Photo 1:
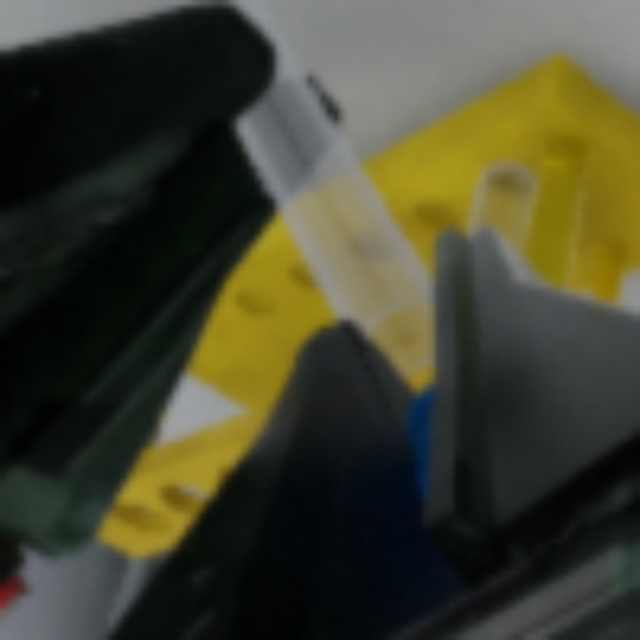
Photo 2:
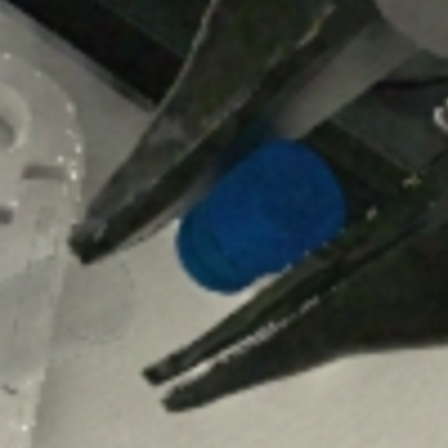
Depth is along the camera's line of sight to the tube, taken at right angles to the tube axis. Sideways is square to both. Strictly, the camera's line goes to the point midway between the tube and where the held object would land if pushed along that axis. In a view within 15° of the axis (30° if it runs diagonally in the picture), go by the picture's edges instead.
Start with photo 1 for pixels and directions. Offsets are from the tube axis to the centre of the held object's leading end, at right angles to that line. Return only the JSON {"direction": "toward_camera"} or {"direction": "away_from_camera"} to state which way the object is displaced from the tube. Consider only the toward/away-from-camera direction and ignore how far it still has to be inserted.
{"direction": "toward_camera"}
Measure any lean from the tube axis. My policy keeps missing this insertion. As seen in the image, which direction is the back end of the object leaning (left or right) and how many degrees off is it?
Left, 8 degrees
